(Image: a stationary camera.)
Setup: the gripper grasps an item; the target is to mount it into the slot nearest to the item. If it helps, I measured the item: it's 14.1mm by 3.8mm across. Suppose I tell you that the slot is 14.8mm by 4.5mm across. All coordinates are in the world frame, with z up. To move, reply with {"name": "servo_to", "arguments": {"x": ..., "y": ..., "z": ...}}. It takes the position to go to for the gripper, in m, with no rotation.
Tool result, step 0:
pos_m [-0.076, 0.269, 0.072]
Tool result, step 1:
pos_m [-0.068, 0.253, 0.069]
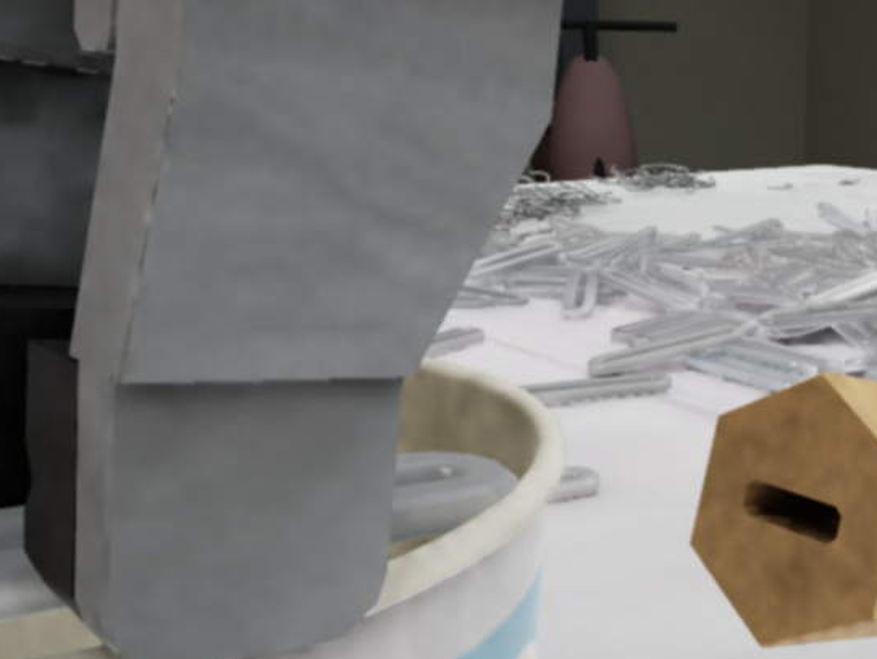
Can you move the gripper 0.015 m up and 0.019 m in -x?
{"name": "servo_to", "arguments": {"x": -0.087, "y": 0.253, "z": 0.084}}
